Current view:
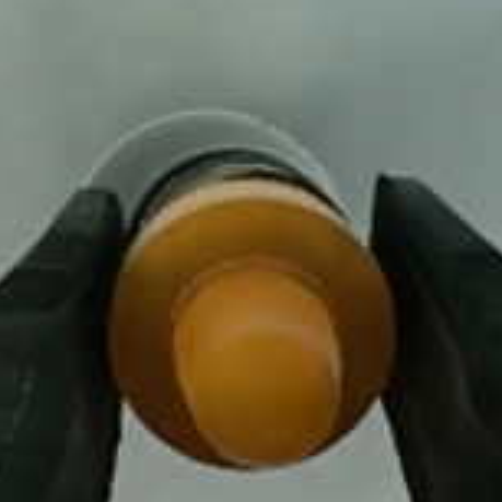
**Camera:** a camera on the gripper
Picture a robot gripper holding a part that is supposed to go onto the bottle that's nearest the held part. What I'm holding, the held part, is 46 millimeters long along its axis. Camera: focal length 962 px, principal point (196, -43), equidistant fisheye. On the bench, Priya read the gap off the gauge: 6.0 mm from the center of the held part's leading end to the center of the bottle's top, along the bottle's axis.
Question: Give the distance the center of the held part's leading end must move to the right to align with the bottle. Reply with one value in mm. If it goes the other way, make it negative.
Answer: 2.9

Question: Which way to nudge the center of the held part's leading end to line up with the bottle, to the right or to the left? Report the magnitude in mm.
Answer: Right, 2.9 mm

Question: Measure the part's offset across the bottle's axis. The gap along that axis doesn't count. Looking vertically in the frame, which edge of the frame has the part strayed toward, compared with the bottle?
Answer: The bottom edge

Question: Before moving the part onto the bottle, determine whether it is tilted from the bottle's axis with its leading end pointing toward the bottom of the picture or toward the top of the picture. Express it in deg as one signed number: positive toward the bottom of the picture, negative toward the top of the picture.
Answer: -5

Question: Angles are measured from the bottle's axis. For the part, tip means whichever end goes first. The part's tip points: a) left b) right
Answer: b

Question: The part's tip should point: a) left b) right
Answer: a

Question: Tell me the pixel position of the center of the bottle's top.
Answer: (262, 267)

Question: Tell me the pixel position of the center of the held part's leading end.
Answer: (246, 307)

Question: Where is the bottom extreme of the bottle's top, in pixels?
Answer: (262, 365)

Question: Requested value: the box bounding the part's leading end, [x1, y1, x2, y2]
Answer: [116, 179, 375, 428]

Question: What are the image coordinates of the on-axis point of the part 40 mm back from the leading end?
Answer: (268, 397)

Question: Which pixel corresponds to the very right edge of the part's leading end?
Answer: (375, 304)

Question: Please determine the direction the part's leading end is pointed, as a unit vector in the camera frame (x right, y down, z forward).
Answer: [0.01, 0.17, 0.98]

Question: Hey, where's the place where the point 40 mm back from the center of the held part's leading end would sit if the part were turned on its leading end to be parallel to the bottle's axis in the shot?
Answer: (314, 353)

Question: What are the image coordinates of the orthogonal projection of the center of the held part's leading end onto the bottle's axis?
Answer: (269, 270)

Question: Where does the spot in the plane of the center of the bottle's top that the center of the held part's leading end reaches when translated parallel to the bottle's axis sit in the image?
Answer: (239, 302)
